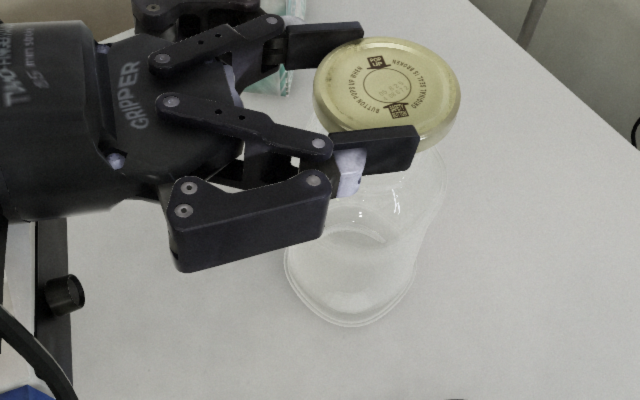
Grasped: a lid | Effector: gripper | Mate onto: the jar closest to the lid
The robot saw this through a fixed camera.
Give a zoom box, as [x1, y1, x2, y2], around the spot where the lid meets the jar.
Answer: [200, 0, 490, 290]
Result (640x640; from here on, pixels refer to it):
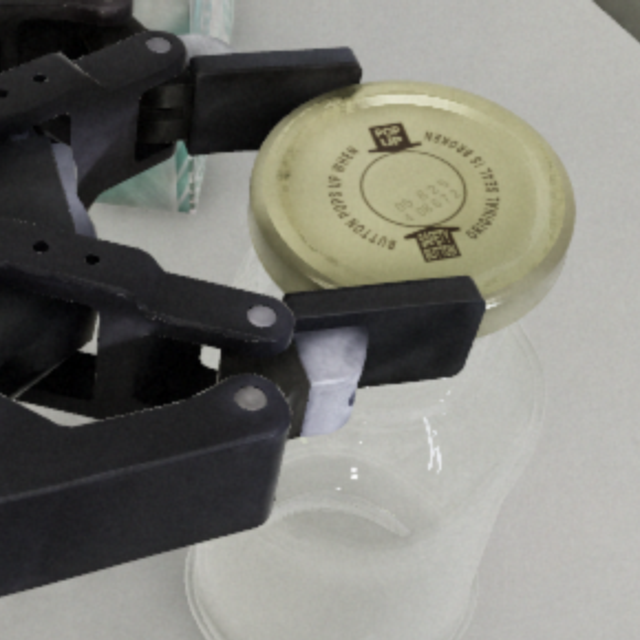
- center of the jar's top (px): [379, 276]
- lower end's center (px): [407, 221]
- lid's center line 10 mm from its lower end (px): [413, 186]
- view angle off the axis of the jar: 38 degrees
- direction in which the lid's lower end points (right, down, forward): [-0.03, 0.56, 0.83]
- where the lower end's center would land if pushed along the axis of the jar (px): [401, 255]
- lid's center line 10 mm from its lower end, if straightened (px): [413, 188]

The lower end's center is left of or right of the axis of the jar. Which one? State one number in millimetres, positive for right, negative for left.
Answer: 3.8

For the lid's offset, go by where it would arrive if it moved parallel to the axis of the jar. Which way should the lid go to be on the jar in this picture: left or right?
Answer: left

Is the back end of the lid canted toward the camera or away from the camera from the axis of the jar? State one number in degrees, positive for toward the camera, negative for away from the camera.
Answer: -3

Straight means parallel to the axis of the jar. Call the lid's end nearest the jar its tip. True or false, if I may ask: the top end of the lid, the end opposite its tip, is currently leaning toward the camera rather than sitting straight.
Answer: False

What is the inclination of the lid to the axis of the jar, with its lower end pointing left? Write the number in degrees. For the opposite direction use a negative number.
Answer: 0

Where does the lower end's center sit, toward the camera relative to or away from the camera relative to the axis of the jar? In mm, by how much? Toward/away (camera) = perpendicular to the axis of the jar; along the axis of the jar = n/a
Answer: away, 6.7 mm

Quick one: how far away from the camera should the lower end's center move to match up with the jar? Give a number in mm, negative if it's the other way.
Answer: -6.7
